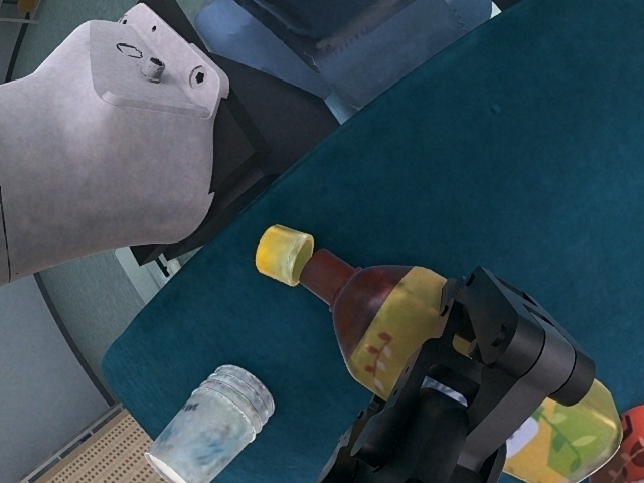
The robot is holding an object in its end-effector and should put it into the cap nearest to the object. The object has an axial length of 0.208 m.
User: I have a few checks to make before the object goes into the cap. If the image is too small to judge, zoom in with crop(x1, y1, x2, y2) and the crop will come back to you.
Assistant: crop(220, 160, 450, 390)
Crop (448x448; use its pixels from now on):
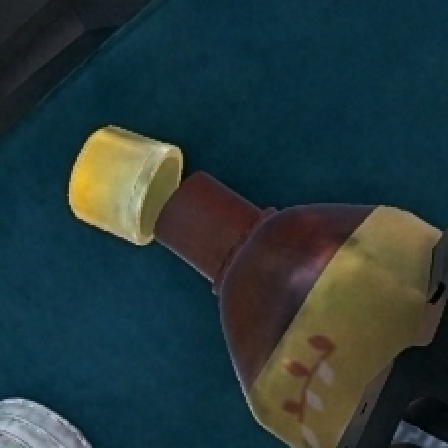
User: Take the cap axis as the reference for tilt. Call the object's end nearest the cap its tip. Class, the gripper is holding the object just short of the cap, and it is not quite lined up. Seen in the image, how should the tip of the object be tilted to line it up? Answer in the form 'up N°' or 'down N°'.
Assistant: down 14°
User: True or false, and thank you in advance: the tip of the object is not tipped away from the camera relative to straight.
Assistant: False
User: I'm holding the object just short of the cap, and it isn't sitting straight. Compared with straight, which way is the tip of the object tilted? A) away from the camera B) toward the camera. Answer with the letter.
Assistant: A
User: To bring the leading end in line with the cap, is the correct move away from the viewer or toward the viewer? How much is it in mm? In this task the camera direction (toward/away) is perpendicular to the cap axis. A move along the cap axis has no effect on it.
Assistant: toward, 3.4 mm
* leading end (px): x=180, y=206
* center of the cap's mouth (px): x=160, y=196
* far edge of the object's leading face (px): x=193, y=211
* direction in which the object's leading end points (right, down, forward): [-0.78, -0.51, 0.36]
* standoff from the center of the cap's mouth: 6.0 mm
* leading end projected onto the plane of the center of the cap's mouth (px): x=162, y=199
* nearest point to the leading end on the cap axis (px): x=178, y=203
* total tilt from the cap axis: 15 degrees
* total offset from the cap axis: 3.5 mm
